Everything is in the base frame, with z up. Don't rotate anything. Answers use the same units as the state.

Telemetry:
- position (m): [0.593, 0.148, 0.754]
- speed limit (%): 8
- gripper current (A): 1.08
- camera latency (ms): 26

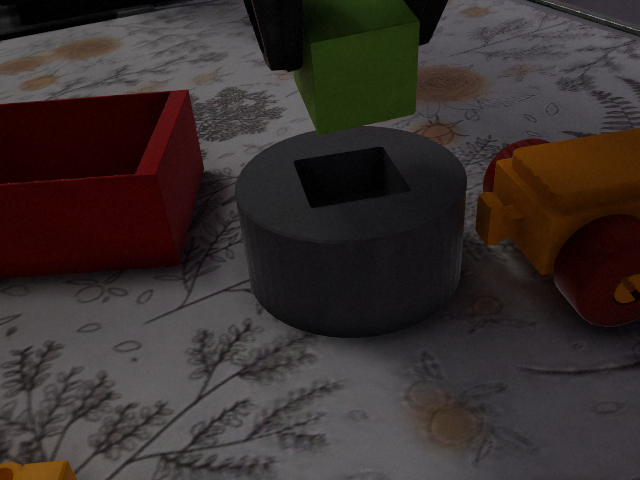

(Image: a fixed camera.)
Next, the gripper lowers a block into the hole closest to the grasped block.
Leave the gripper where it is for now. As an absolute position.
[0.593, 0.148, 0.754]
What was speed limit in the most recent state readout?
8%
